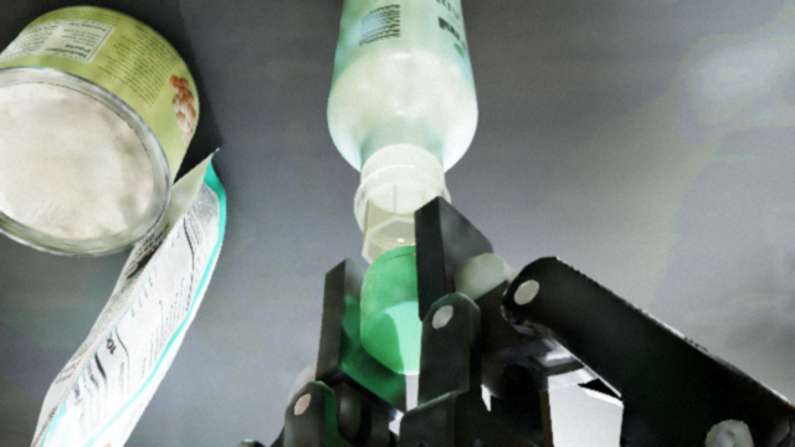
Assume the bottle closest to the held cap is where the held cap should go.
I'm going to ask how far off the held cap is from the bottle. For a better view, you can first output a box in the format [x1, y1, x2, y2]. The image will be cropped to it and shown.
[320, 180, 510, 370]
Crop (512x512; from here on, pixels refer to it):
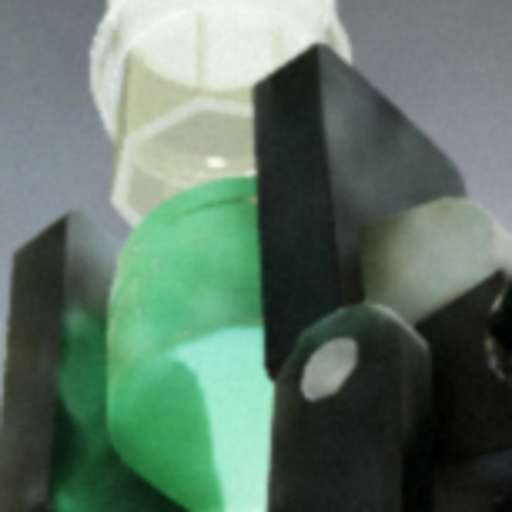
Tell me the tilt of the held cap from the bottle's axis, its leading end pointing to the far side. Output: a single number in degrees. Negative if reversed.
0
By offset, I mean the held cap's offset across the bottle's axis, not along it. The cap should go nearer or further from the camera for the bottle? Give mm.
Nearer, 4 mm.
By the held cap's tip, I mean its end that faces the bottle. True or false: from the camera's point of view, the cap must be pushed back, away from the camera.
False
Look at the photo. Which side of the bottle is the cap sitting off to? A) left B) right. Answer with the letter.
B
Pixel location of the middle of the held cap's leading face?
(253, 282)
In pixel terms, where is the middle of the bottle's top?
(221, 185)
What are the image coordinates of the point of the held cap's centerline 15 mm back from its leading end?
(256, 400)
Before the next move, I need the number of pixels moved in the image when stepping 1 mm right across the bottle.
10.8
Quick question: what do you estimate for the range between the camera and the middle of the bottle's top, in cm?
19.4 cm
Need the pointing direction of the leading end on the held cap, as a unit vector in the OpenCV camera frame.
[0.00, -0.60, 0.80]
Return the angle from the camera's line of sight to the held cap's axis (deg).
41°
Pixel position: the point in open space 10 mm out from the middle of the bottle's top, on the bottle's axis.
(221, 256)
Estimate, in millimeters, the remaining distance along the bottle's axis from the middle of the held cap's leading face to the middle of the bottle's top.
9 mm
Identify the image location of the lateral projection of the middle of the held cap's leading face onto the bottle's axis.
(221, 246)
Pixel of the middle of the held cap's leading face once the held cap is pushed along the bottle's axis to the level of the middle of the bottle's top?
(252, 221)
